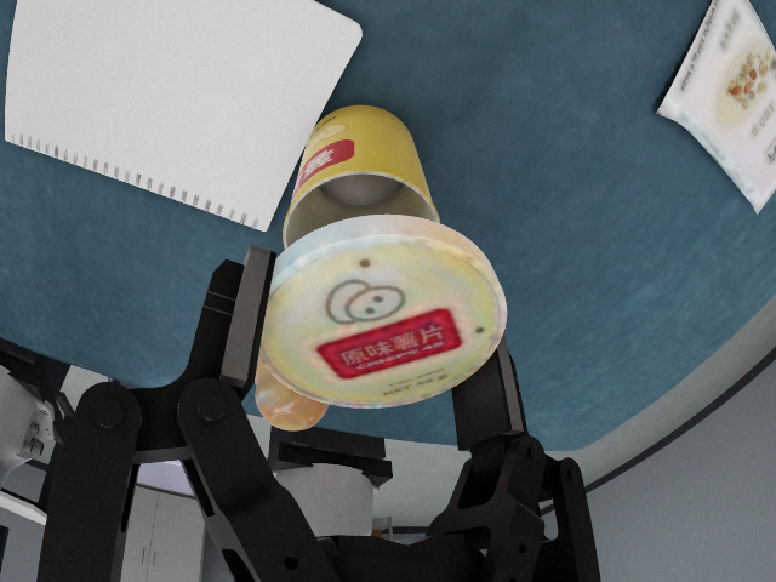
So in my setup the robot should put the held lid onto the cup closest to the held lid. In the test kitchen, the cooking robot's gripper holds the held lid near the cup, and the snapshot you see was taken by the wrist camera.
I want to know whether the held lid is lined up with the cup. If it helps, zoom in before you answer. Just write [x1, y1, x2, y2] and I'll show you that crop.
[120, 20, 550, 450]
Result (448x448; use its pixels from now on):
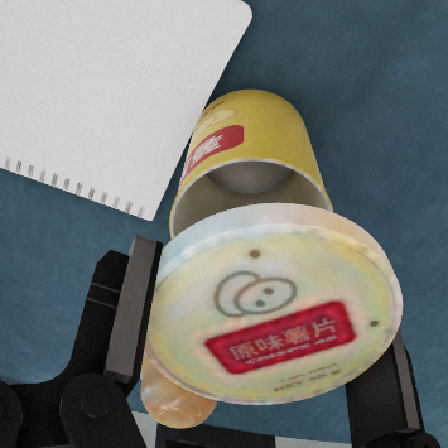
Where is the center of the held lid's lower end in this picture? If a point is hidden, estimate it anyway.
(269, 312)
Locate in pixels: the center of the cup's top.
(252, 231)
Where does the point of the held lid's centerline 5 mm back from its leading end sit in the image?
(271, 325)
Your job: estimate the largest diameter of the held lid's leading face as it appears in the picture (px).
253
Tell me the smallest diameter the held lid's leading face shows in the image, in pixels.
179
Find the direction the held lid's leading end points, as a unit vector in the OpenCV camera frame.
[-0.10, -0.68, 0.73]
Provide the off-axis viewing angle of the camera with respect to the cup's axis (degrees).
37
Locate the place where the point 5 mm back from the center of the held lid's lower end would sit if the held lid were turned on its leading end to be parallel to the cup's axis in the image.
(270, 326)
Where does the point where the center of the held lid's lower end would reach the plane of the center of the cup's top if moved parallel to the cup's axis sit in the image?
(262, 200)
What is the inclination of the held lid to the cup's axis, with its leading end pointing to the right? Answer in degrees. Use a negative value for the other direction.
-2
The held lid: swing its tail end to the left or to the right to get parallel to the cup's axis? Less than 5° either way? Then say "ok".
ok
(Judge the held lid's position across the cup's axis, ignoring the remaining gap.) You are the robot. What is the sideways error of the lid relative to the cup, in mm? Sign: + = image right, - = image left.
+4.5 mm
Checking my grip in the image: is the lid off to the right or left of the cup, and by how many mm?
Right, 4.5 mm
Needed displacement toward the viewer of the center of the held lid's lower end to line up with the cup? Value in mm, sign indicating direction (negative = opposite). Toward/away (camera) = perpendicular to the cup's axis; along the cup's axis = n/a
-14.9
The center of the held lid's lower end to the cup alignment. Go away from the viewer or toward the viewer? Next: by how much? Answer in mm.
14.9 mm away
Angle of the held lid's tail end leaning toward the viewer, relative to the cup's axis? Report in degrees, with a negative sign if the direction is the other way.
1
